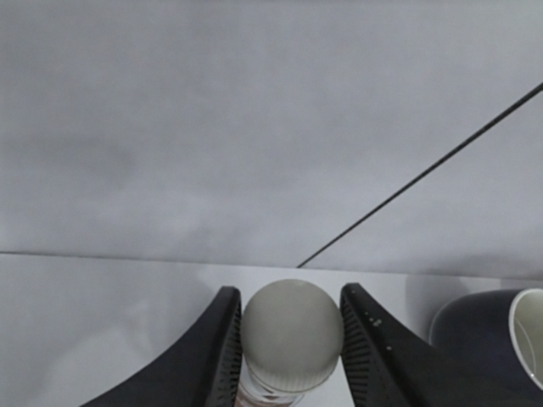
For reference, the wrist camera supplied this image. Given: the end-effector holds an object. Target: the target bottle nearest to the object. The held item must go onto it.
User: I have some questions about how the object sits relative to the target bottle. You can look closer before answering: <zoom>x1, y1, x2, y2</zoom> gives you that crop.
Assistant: <zoom>170, 197, 380, 407</zoom>
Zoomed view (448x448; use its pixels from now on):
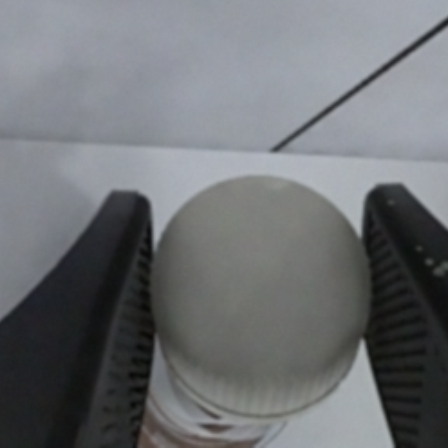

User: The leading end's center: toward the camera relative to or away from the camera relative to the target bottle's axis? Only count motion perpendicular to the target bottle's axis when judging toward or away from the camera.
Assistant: Away

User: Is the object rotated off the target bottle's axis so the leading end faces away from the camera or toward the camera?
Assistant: Away

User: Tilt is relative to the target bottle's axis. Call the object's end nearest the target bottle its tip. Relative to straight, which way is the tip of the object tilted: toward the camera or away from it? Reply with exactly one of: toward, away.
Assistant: away
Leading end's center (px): [258, 312]
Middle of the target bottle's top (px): [240, 351]
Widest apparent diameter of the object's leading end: 209 px
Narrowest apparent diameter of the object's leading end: 202 px
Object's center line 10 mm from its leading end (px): [259, 285]
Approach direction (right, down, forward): [-0.31, 0.42, 0.85]
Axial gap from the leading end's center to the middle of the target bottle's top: 9.5 mm
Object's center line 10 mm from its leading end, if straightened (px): [282, 306]
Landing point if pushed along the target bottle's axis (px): [238, 318]
